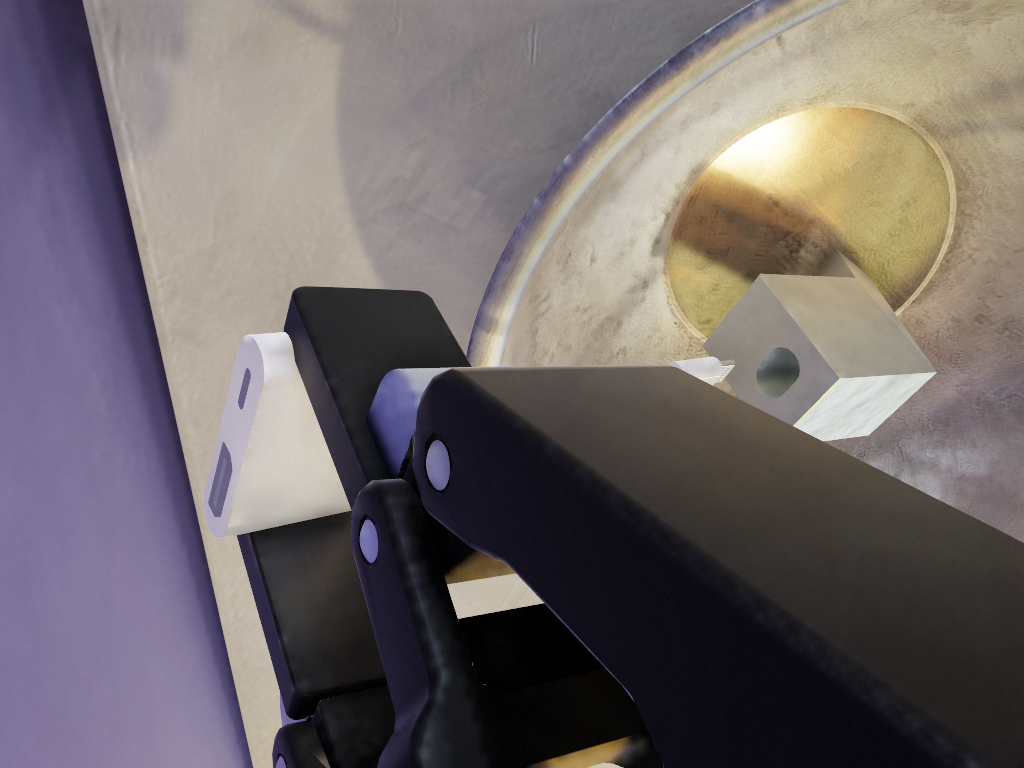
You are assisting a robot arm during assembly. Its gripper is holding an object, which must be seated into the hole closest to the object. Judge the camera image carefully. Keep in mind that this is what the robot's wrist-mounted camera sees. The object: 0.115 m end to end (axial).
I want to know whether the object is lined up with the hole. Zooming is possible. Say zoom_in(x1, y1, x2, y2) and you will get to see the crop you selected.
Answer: zoom_in(690, 250, 920, 480)
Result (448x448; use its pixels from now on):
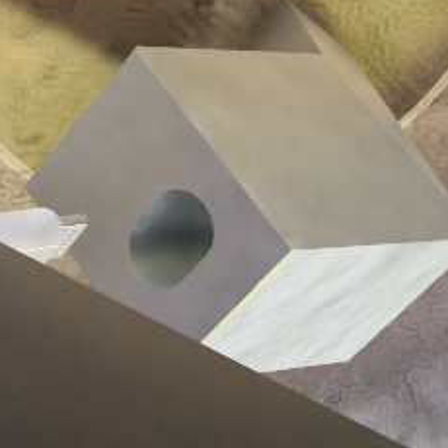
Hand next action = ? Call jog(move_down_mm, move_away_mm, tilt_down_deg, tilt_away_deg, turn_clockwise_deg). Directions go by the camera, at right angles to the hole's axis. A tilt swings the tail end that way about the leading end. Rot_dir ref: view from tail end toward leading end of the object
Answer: jog(1.0, 3.4, -4, 3, 0)
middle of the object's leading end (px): (73, 235)
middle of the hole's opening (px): (170, 238)
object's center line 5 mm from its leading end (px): (46, 239)
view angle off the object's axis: 38°
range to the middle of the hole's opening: 22.9 cm
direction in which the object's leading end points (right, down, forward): [0.77, -0.10, 0.63]
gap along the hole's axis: 21.6 mm
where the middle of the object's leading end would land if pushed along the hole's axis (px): (193, 229)
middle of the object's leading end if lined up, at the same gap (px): (51, 245)
